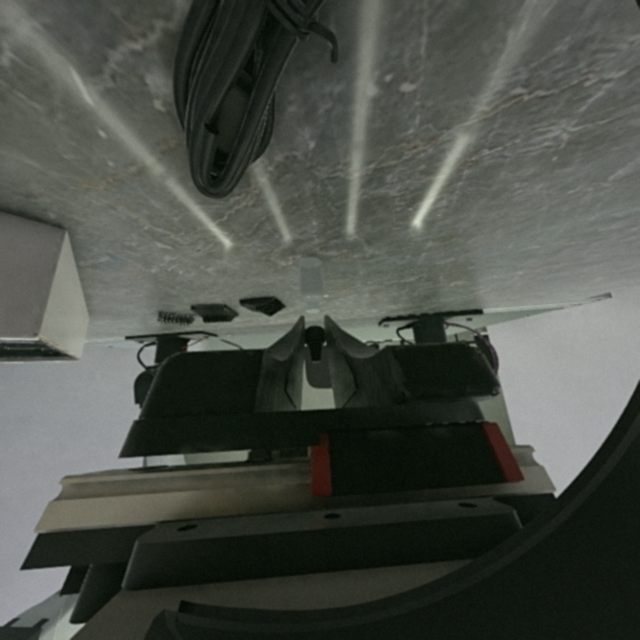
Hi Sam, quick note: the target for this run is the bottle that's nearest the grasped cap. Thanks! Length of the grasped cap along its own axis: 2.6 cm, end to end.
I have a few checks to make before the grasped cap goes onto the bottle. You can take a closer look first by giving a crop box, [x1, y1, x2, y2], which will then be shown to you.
[270, 280, 370, 380]
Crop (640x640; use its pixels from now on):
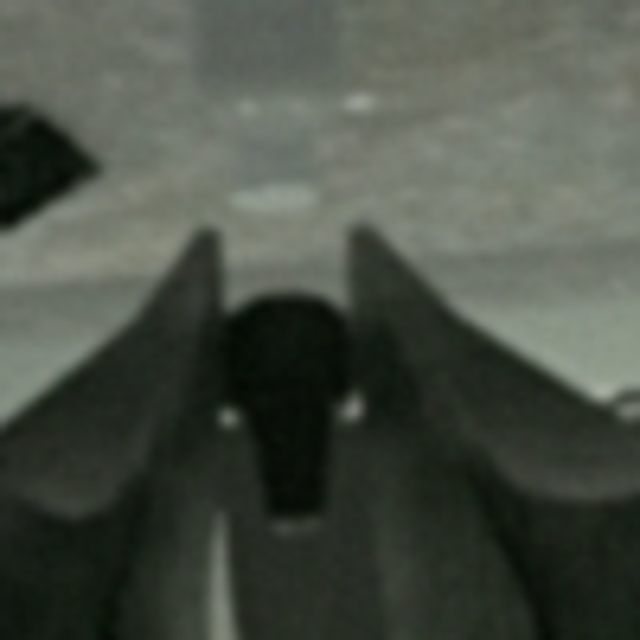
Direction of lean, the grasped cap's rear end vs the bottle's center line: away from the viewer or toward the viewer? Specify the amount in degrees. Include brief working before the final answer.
If it were straight, the grasped cap would be seen about 81° from end-on
It's seen about 61° from end-on
Its rear end leans 81 - 61 = 20° toward the viewer, so its leading end points away from the viewer
So: Toward, 20°
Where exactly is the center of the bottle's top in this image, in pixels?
[276, 200]
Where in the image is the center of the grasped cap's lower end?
[284, 322]
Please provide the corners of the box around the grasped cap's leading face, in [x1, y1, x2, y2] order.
[221, 289, 347, 352]
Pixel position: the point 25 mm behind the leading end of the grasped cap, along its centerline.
[296, 520]
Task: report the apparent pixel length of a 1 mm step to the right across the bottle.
7.9
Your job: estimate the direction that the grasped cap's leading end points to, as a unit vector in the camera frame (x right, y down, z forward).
[-0.07, -0.84, 0.54]
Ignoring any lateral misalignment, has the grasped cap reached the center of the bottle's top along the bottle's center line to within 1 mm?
No
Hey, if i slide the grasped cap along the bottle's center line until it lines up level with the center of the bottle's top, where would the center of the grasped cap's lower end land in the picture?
[277, 191]
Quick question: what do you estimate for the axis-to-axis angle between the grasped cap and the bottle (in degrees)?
20°
